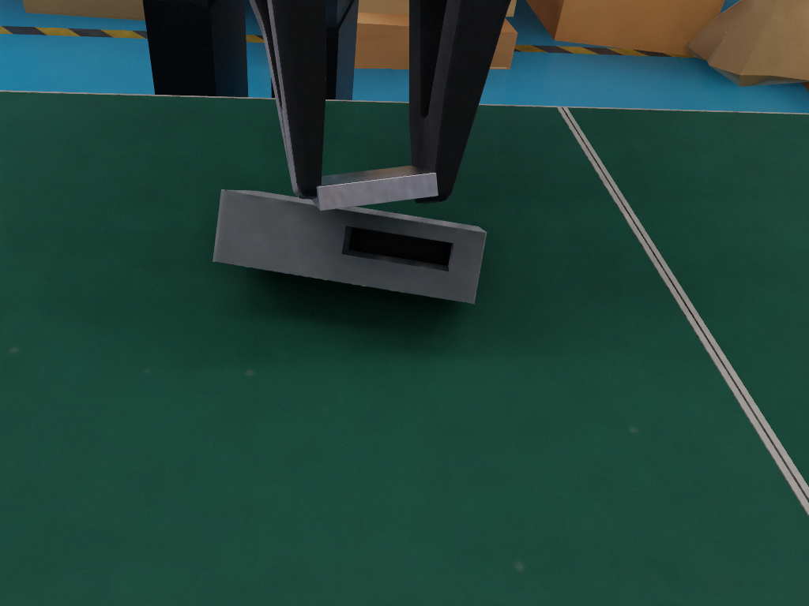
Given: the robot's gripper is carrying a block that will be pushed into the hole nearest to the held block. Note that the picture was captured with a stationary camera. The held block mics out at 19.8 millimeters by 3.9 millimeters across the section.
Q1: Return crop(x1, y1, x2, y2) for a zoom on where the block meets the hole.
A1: crop(220, 0, 550, 330)
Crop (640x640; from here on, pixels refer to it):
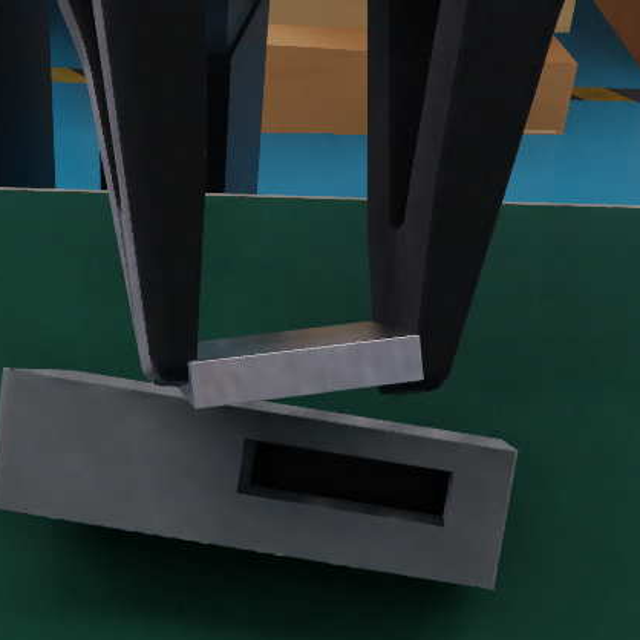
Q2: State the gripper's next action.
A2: Swing the block's tail end 14° left and 6° up in the image, pivoting on its leading end. Twist it 15° clockwise, as seen from its tail end. Move the block 6.7 mm right and 13.0 mm down in the image. Then slide it straight in.
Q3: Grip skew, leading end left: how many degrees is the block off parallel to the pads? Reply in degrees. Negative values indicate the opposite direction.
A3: 0
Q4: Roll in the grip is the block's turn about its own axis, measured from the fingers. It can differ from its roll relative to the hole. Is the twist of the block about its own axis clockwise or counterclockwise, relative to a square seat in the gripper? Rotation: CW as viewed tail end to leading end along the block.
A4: counterclockwise
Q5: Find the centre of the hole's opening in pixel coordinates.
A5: [344, 482]
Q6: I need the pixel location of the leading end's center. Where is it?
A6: [273, 352]
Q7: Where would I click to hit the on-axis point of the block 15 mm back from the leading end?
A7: [299, 366]
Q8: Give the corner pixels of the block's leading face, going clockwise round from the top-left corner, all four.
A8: [169, 344], [370, 320], [374, 360], [175, 385]
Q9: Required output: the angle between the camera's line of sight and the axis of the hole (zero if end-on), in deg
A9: 5°
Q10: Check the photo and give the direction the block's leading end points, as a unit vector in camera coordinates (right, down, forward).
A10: [-0.21, -0.24, 0.95]
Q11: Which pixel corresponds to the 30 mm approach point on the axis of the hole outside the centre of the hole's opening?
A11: [325, 509]
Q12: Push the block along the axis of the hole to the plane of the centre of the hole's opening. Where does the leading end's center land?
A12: [278, 353]
